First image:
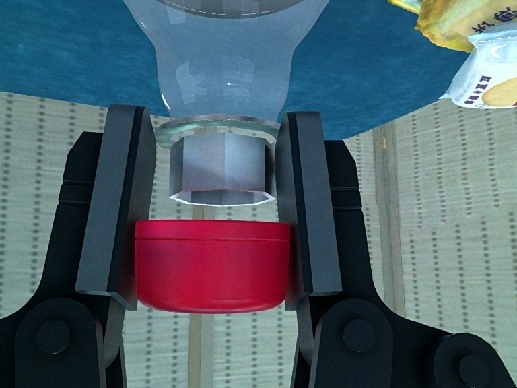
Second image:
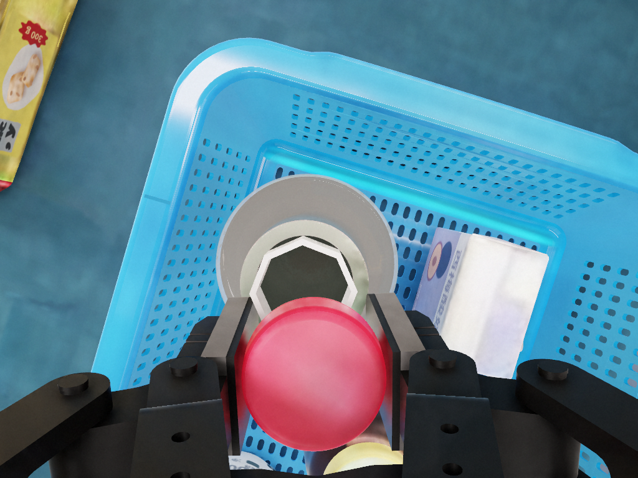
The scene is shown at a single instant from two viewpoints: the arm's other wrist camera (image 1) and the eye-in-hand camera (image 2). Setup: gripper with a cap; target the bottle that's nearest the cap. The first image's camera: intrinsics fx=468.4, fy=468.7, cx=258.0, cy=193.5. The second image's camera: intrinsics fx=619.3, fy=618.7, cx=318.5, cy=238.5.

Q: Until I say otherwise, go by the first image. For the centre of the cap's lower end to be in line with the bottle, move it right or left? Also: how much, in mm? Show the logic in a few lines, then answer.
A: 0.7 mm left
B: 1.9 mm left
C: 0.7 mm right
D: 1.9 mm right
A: Leading end at (214, 223), bottle at (223, 198)
Gap along the axis ≈ 7.8 mm
Pushed straight on, it lands at (214, 185)
Its miss has a component of 8.8 px left
Scale that way ≈ 4.55 px/mm
Offset = 8.8 / 4.55 = 1.9 mm
So: D
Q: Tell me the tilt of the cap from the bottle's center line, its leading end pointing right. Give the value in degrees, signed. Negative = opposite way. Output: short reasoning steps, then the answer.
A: Leading end at (214, 223)
10 mm back along its center line: (212, 273)
If it were straight, that would be at (213, 273)
The difference has a component of 0.7 px left
At about 5.07 px/mm, that's 0.7 / 5.07 = 0.1 mm
Its tail end leans asin(0.1 / 10) = 1° that way, so its leading end points right
So: 1
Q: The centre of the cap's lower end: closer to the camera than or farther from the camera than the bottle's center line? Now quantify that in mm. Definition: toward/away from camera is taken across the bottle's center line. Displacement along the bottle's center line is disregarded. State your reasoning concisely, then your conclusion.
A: Leading end at (214, 223), bottle at (223, 198)
Gap along the axis ≈ 7.8 mm
Pushed straight on, it lands at (214, 185)
Its miss has a component of 12.7 px closer to the camera
Scale that way ≈ 0.83 px/mm
Offset = 12.7 / 0.83 = 15.3 mm
So: 15.3 mm closer
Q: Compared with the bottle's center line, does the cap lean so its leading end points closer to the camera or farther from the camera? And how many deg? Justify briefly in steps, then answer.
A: If it were straight, the cap would be seen about 83° from end-on
It's seen about 87° from end-on
Its tail end leans 87 - 83 = 4° farther from the camera, so its leading end points closer to the camera
So: 4 degrees closer
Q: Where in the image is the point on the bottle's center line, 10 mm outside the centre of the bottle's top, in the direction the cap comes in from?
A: (222, 240)
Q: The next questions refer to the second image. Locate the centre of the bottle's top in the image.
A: (303, 292)
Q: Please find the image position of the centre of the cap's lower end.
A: (313, 365)
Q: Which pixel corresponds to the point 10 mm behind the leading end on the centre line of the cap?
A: (313, 374)
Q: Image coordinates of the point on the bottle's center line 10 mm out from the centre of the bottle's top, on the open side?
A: (302, 299)
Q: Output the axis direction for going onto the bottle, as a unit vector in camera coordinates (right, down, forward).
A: [0.00, -0.06, 1.00]
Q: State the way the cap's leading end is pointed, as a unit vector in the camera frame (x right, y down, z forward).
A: [-0.02, 0.01, 1.00]
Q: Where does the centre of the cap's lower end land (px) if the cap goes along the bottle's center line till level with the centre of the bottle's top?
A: (313, 356)
